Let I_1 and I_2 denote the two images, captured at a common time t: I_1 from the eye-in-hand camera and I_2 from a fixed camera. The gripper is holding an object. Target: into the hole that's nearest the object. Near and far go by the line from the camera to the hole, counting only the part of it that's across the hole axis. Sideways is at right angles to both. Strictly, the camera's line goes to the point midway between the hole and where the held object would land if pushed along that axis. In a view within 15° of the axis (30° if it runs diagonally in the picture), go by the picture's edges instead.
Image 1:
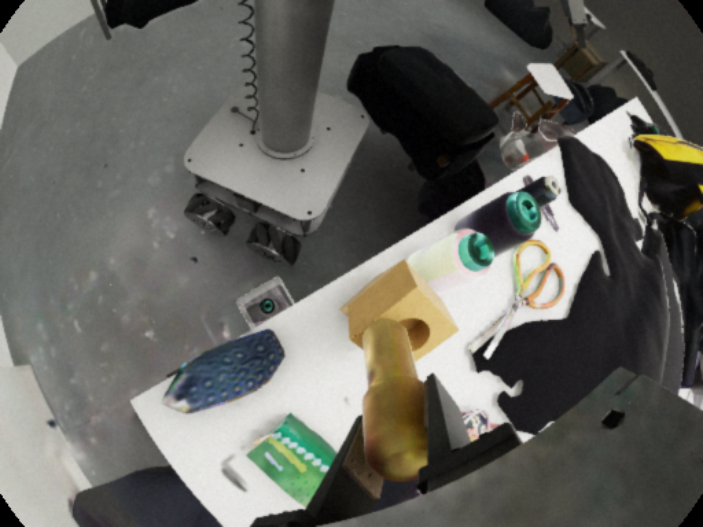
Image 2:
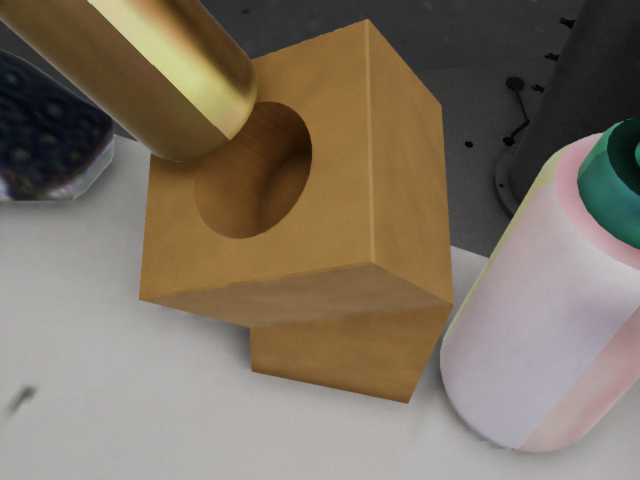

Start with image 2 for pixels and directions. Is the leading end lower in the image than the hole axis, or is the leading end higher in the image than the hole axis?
higher
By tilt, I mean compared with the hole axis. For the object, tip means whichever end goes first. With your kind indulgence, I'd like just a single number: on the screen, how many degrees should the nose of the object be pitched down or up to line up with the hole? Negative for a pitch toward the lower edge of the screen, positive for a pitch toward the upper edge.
+10.4°
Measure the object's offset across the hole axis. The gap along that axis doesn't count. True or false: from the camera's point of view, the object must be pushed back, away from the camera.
False
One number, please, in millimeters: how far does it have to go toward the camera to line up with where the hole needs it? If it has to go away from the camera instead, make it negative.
+18.8 mm
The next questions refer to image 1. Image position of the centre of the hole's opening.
(408, 336)
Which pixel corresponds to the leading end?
(384, 337)
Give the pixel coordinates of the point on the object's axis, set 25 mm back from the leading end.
(388, 355)
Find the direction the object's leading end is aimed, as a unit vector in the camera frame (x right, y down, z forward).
[0.02, -0.25, 0.97]
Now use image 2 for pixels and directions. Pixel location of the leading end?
(202, 107)
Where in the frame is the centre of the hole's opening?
(250, 168)
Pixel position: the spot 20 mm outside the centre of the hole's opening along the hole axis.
(194, 136)
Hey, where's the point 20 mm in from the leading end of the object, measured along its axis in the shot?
(151, 55)
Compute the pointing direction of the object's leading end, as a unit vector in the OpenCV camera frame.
[0.43, 0.42, 0.80]
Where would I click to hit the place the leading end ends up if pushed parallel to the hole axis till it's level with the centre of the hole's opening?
(217, 116)
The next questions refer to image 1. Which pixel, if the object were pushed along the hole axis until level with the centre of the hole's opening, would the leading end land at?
(384, 332)
